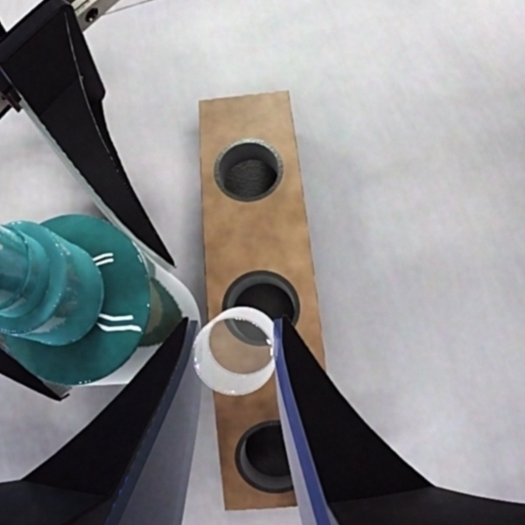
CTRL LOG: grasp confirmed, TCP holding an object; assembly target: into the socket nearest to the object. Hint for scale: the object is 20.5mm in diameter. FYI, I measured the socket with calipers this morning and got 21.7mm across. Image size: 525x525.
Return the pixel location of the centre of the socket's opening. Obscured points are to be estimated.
[260, 307]
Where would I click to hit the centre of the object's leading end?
[242, 342]
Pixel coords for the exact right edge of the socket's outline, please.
[294, 307]
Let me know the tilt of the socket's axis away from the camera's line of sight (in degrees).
8
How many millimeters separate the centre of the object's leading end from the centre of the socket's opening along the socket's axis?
Unclear from nearly end-on: about 6 to 21 mm. A side view would settle it.
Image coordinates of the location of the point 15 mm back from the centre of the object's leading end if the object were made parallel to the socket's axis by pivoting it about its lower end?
[236, 339]
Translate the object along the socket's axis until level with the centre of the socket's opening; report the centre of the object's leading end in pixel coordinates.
[247, 344]
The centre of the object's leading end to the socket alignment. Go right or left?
right
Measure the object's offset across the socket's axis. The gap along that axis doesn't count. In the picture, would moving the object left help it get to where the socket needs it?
No
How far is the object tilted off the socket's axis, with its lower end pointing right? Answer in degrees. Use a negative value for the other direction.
-1
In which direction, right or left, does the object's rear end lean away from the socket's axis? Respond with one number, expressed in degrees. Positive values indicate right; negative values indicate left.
+1
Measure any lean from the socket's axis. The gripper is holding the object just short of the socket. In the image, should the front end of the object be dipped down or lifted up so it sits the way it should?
down
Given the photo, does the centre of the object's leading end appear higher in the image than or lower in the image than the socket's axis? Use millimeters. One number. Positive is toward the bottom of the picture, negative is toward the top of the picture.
+11.9
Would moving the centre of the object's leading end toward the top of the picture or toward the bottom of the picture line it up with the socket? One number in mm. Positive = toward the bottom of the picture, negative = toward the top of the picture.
-11.9
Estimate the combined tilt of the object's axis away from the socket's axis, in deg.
10
